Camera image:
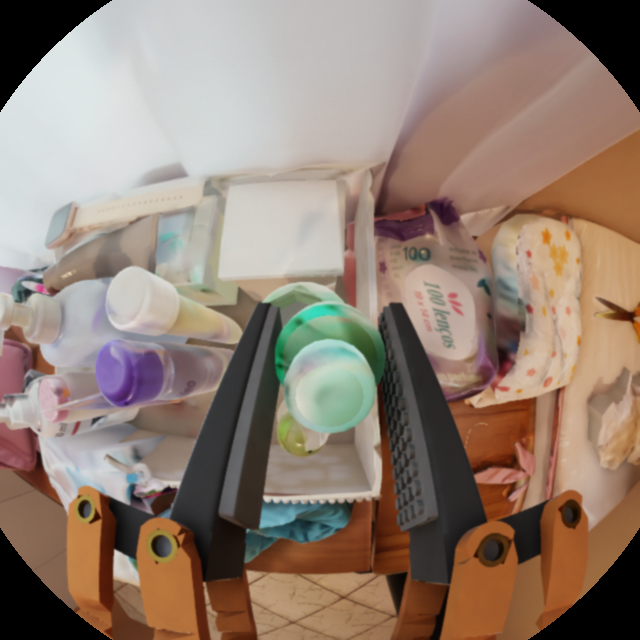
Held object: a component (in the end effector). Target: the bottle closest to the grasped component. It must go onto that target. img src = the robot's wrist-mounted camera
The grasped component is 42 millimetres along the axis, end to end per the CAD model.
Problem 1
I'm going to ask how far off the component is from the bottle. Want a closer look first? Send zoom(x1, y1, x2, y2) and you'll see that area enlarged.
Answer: zoom(200, 200, 470, 470)
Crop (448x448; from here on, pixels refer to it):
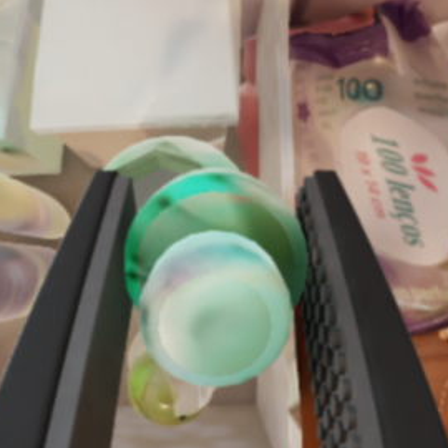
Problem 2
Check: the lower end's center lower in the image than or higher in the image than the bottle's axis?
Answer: Lower
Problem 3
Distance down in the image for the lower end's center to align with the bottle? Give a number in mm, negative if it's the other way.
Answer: -9
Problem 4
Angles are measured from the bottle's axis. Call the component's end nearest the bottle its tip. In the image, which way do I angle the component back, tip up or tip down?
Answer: Tip down
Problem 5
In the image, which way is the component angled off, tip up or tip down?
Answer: Tip up
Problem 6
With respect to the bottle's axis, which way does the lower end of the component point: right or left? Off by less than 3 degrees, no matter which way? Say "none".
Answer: none
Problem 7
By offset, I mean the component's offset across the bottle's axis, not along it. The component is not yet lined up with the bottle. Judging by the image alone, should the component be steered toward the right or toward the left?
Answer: Toward the left
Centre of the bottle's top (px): (159, 208)
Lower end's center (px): (215, 246)
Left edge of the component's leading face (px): (137, 245)
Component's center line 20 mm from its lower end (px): (215, 274)
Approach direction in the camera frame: [0.01, 0.14, 0.99]
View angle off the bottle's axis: 9 degrees
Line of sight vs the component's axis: 14 degrees
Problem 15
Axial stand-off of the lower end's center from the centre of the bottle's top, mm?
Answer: Can't tell exactly from nearly end-on: about 0 to 10 mm. A look from the side would help.
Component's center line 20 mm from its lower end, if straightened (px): (218, 242)
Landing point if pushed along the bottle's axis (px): (214, 247)
